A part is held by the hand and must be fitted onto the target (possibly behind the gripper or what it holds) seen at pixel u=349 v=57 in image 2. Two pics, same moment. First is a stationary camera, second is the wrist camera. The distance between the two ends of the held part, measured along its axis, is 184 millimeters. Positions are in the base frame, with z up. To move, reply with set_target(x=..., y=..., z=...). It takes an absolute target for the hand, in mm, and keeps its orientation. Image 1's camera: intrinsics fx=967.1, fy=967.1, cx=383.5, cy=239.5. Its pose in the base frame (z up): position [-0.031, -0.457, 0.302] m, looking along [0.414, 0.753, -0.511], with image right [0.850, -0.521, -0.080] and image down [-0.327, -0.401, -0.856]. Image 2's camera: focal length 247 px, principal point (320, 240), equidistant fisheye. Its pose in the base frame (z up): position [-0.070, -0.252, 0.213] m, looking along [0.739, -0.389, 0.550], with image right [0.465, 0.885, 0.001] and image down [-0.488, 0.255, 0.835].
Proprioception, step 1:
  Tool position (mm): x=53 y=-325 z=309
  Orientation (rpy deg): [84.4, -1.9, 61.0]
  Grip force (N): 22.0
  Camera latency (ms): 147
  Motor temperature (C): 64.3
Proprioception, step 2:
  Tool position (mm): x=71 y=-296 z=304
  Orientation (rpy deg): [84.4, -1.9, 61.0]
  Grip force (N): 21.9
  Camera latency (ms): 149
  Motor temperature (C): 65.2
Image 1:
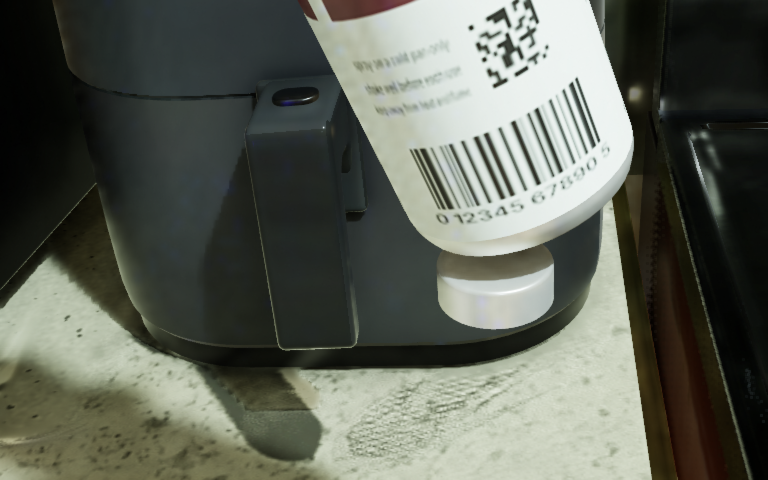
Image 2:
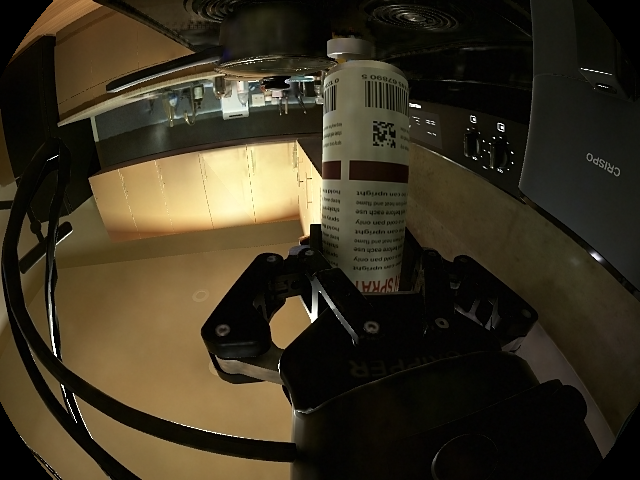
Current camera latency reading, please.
149 ms
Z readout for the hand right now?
304 mm
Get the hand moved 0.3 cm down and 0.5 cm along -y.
set_target(x=71, y=-301, z=301)
